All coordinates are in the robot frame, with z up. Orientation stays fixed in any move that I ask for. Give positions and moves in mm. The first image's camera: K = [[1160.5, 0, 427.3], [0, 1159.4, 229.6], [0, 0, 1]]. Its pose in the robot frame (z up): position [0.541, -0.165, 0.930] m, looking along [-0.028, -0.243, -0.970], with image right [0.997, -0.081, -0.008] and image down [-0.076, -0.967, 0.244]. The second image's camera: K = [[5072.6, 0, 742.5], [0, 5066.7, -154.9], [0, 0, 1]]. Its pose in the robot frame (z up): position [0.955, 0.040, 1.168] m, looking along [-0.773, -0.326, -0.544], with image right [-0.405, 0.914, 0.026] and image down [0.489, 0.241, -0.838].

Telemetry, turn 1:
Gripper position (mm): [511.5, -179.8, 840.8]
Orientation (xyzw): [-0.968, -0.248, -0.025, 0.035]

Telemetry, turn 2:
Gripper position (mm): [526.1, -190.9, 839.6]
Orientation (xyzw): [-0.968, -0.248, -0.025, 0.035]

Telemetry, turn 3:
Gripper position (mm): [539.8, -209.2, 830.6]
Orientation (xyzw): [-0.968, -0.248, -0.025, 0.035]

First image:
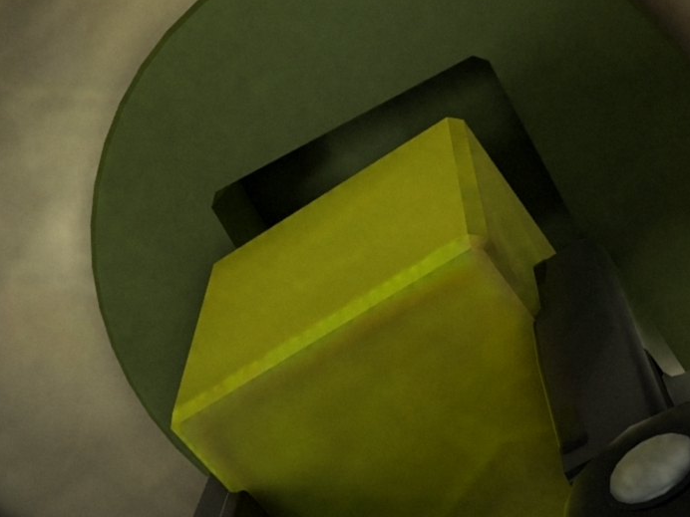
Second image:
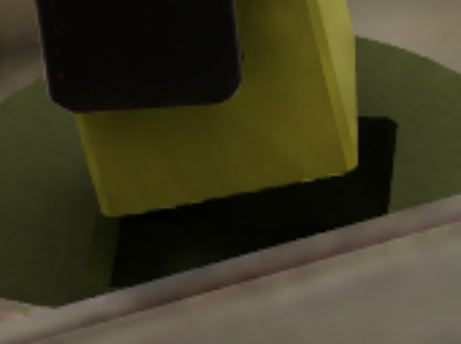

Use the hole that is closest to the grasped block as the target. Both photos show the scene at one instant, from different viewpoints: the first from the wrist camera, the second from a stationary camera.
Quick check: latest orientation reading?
[-0.968, -0.248, -0.025, 0.035]
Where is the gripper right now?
[539.8, -209.2, 830.6]
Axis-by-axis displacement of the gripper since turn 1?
[28.3, -29.4, -10.2]
